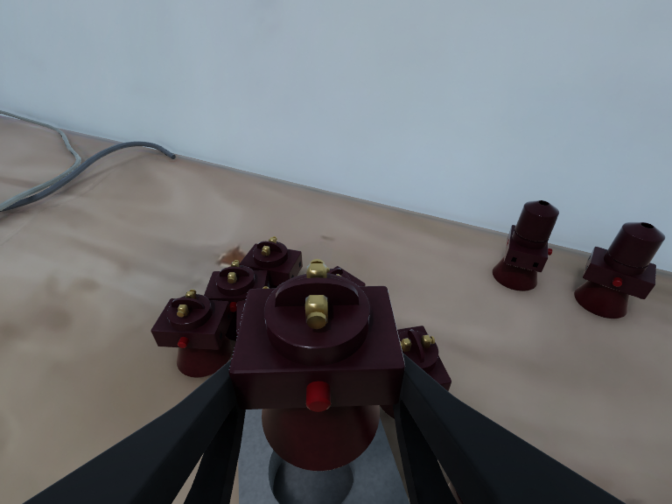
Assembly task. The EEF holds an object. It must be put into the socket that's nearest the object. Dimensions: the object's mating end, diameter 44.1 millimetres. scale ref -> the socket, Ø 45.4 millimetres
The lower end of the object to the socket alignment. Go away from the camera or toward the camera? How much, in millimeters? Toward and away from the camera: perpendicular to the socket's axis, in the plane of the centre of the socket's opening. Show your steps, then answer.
Lower end at [321, 408], socket at [312, 465]
Gap along the axis ≈ 73.4 mm
Pushed straight in, it lands at [324, 486]
Its miss has a component of 22.3 px toward the camera
Scale that way ≈ 2.14 px/mm
Offset = 22.3 / 2.14 = 10.4 mm
So: away, 10.4 mm
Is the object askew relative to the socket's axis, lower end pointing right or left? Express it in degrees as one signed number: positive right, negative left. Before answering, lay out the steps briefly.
Lower end at [321, 408]
50 mm back along its center line: [317, 316]
If it were straight, that would be at [316, 317]
The difference has a component of 1.0 px right
At about 3.39 px/mm, that's 1.0 / 3.39 = 0.3 mm
Its rear end leans asin(0.3 / 50) = 0° that way
So: 0
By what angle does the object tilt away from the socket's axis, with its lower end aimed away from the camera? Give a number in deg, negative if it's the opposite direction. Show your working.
If it were straight, the object would be seen about 29° from end-on
It's seen about 30° from end-on
Its rear end leans 30 - 29 = 1° away from the camera, so its lower end points toward the camera
So: -1
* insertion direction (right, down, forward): [0.00, 0.80, 0.60]
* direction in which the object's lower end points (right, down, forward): [-0.01, 0.81, 0.59]
